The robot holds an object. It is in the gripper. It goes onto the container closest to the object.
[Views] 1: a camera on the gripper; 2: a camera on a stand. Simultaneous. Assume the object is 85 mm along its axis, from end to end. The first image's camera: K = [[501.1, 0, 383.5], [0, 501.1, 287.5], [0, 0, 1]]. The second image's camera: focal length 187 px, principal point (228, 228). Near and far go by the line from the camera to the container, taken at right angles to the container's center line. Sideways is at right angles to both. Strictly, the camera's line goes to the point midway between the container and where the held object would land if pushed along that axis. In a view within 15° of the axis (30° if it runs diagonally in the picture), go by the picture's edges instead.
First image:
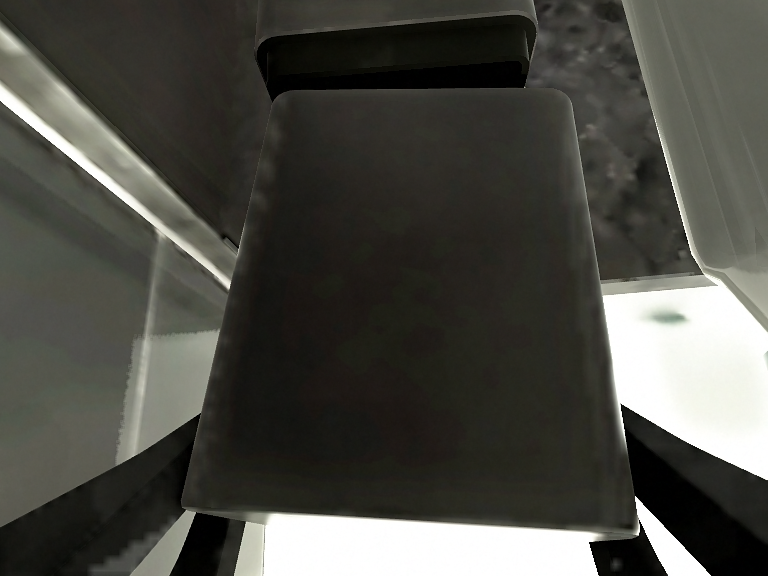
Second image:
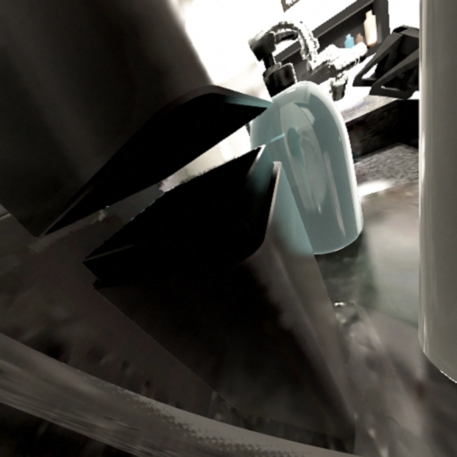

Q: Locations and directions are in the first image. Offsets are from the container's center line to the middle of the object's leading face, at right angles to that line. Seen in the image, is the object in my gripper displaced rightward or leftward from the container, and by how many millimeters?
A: Rightward, 4.1 mm
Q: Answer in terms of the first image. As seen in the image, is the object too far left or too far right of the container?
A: Too far right
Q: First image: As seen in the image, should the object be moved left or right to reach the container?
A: Left
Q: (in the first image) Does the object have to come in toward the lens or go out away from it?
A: in
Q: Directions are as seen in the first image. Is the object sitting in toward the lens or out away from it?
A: out
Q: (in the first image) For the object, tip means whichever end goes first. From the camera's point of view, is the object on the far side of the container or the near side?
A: The far side
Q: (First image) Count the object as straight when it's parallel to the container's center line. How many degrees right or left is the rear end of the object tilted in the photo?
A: 5° left.
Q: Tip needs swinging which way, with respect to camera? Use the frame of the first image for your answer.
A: Toward the camera.
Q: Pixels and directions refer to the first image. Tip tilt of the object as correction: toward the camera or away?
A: As correction, the tip should be tilted 6° toward the camera.
